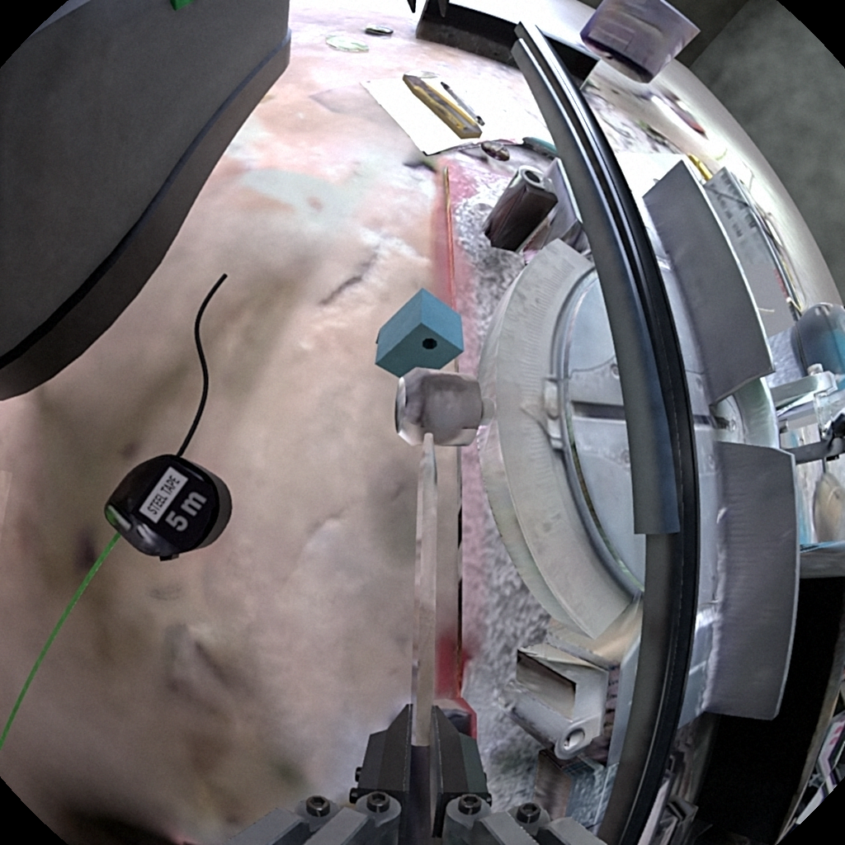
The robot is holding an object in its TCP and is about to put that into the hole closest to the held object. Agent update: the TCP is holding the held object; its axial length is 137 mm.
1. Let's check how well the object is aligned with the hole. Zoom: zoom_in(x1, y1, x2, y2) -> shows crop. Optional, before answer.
zoom_in(290, 240, 540, 490)
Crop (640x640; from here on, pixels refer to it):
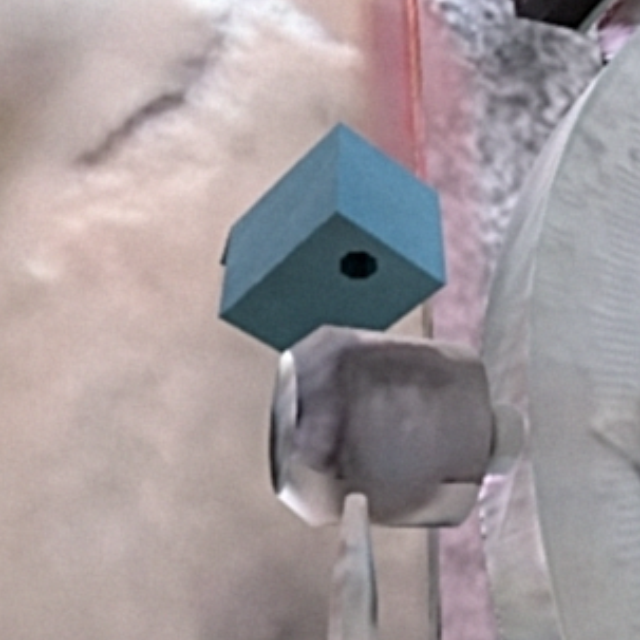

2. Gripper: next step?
Tilt the object's tail end 3° towards the camera, pivoting on its leading end. Move the object 6.5 mm away from the camera. Then slide it straight in.

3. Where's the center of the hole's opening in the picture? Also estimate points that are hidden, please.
(358, 265)

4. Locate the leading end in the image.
(356, 498)

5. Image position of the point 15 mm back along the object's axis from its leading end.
(354, 570)

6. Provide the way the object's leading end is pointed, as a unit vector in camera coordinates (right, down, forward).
[0.02, -0.84, 0.54]

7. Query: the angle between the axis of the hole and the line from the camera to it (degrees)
42

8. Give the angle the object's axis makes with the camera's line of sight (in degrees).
59

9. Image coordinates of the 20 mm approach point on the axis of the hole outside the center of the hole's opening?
(357, 324)

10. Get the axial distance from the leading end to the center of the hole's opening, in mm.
71.7

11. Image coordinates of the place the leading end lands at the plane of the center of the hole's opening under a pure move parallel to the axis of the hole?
(358, 245)

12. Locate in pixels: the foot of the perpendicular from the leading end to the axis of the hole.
(356, 517)
